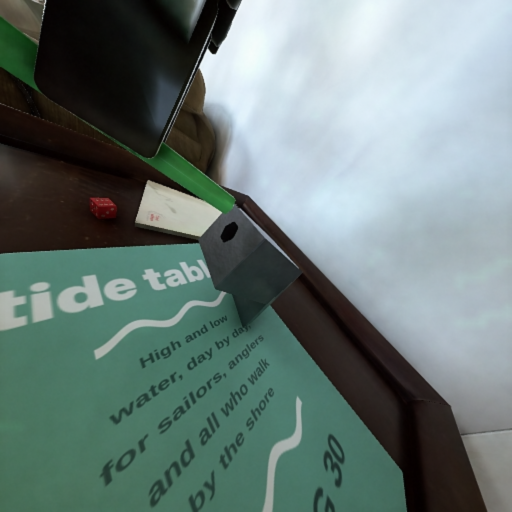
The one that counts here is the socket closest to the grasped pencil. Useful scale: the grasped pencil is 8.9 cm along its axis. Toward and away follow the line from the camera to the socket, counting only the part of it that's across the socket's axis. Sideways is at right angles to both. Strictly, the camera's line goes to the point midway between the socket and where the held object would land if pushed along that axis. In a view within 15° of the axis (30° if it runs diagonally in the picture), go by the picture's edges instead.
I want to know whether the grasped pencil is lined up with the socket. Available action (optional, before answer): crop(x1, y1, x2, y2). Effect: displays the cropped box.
crop(120, 110, 300, 290)
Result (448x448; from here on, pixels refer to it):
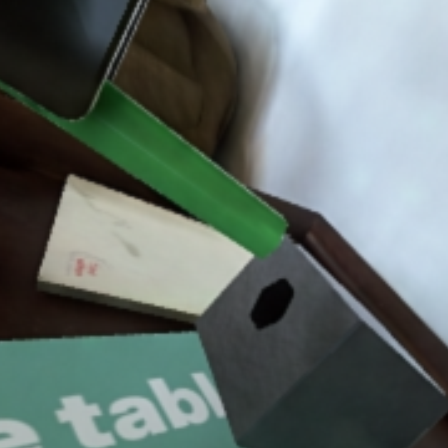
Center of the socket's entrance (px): [271, 303]
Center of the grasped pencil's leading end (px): [272, 238]
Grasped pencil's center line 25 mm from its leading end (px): [128, 134]
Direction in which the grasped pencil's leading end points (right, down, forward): [0.68, 0.36, 0.63]
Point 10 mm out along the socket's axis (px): [235, 277]
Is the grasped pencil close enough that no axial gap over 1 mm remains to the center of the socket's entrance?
No
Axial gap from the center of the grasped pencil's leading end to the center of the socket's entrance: 11.4 mm
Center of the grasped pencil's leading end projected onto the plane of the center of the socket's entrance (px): [311, 273]
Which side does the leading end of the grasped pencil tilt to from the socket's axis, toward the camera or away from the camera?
Toward
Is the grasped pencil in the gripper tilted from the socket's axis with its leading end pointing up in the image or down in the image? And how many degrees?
Up, 6 degrees
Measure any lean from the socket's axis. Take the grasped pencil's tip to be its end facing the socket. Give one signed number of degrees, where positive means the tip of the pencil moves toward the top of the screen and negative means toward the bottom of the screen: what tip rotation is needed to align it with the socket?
-6
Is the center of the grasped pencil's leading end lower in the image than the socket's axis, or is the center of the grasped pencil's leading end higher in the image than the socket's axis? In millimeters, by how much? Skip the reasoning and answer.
Higher, 9.9 mm
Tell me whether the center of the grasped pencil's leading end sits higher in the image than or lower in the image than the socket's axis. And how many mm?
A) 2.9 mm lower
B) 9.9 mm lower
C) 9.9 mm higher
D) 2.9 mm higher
C
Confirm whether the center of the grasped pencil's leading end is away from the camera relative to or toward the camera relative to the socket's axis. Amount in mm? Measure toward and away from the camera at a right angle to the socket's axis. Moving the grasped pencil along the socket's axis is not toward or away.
Toward, 4.6 mm
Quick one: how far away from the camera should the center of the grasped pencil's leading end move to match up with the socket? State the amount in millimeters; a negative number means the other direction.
4.6
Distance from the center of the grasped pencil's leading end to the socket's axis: 11.0 mm
